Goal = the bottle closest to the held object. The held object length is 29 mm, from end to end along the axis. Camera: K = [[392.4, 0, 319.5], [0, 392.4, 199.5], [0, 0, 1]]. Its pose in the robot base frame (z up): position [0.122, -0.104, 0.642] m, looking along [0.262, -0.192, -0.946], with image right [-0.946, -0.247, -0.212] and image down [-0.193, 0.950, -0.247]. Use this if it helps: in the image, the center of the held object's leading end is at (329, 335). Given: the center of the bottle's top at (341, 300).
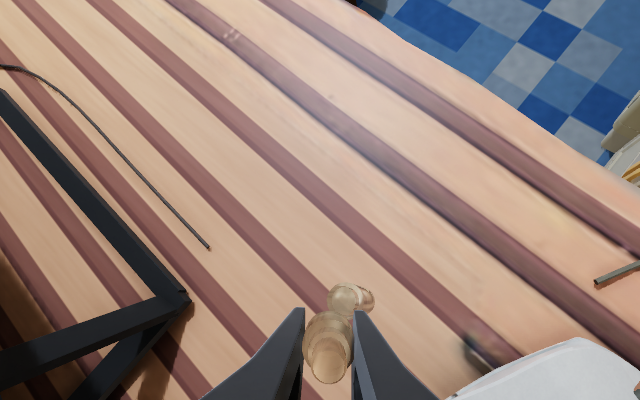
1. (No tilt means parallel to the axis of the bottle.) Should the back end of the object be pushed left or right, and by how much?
Left, 11°

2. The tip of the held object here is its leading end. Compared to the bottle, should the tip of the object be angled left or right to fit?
Right.

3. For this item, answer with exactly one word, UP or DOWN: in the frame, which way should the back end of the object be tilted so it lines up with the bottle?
UP

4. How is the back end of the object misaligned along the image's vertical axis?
Tilted down

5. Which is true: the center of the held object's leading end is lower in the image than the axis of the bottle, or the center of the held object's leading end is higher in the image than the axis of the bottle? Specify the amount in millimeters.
Lower, 9.7 mm

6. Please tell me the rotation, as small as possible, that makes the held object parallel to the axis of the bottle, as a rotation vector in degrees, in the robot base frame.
[5, 12, 0]

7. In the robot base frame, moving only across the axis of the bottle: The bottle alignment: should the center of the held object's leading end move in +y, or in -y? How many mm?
-y, 9.3 mm

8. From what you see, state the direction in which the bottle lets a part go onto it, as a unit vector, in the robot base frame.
[0.00, 0.00, -1.00]

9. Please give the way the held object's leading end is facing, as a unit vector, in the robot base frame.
[0.21, -0.09, -0.97]

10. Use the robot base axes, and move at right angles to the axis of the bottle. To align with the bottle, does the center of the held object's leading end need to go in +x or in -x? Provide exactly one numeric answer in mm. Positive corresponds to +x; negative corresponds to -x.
2.7
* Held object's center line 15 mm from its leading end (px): (328, 349)
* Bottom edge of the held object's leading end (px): (329, 360)
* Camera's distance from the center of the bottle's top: 14.3 cm
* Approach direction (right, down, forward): [0.21, 0.25, 0.95]
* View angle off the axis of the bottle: 9°
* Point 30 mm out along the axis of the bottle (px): (323, 300)
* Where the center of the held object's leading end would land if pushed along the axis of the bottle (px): (342, 329)
